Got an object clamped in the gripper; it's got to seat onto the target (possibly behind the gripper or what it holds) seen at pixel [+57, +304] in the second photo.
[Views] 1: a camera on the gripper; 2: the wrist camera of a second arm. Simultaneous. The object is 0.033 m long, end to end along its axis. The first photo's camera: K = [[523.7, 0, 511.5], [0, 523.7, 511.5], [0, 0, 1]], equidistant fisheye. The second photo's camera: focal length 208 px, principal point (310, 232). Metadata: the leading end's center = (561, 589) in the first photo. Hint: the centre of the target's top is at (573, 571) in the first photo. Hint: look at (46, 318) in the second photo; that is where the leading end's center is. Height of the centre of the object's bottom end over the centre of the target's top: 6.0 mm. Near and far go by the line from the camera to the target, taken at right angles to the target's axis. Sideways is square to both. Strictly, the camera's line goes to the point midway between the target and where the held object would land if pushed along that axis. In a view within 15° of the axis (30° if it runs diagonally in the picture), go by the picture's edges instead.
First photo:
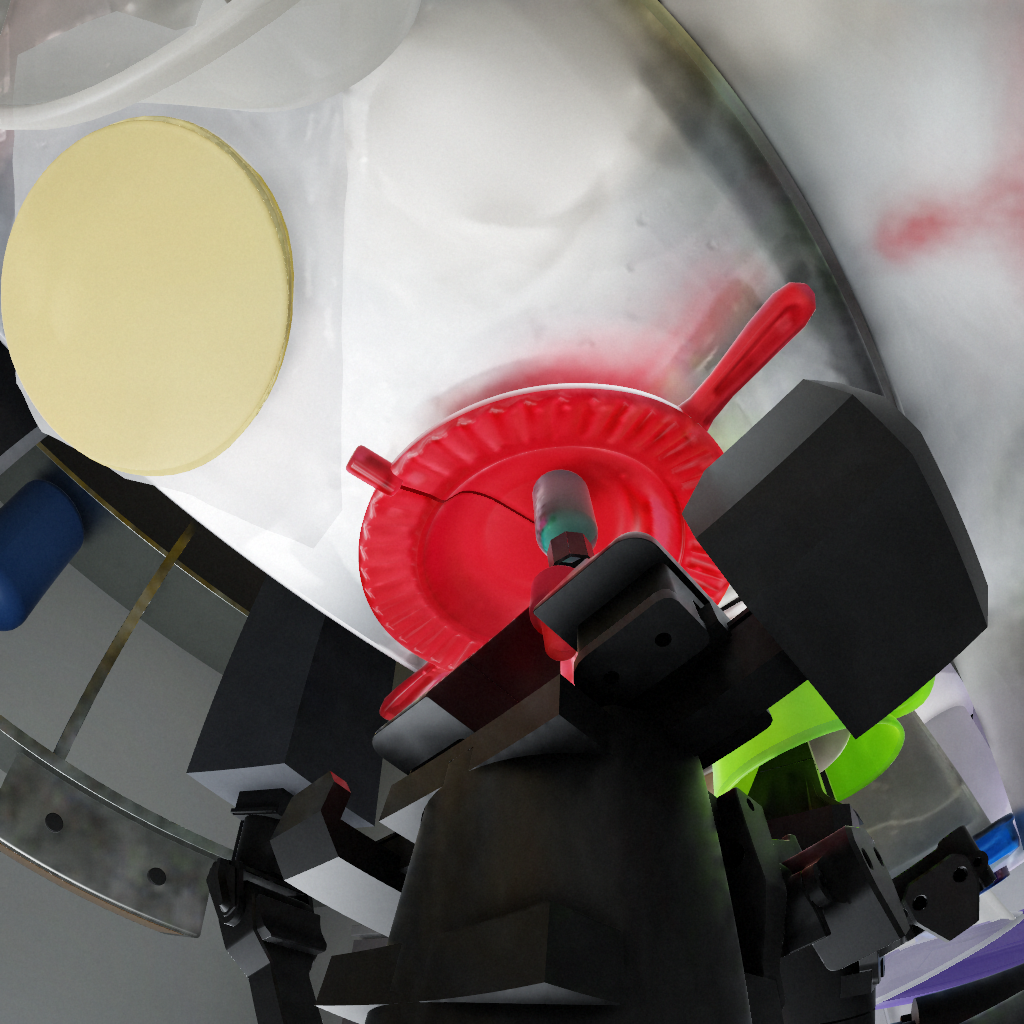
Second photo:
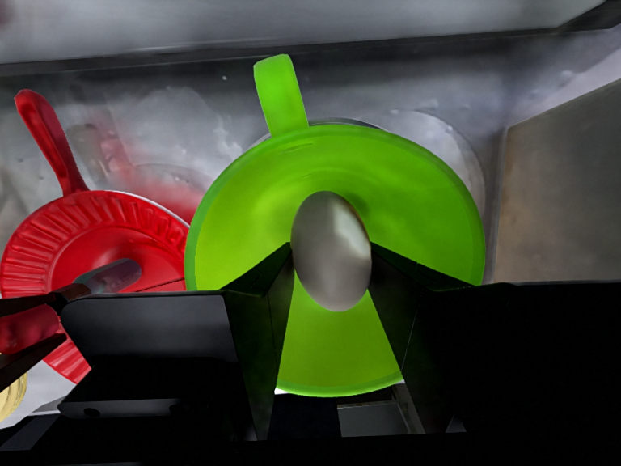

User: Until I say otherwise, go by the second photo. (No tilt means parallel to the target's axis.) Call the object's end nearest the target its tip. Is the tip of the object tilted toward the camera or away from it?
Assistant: toward
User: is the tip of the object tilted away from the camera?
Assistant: no
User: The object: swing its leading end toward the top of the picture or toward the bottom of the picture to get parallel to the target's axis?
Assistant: up
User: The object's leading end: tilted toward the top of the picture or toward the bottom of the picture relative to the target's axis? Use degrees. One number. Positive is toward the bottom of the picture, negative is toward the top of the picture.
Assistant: 7
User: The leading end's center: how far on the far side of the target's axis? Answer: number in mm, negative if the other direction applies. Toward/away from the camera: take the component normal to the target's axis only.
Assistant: 2.9
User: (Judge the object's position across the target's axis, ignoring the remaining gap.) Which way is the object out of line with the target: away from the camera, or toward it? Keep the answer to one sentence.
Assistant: It is out of line away from the camera.
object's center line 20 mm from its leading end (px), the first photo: (563, 623)
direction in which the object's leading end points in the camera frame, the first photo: [0.06, -0.40, 0.91]
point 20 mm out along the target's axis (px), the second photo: (11, 325)
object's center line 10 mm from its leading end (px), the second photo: (20, 329)
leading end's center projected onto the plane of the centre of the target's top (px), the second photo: (58, 313)
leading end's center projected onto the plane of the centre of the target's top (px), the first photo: (559, 578)
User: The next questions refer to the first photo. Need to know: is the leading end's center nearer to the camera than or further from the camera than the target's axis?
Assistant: further
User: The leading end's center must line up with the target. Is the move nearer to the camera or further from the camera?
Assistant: nearer
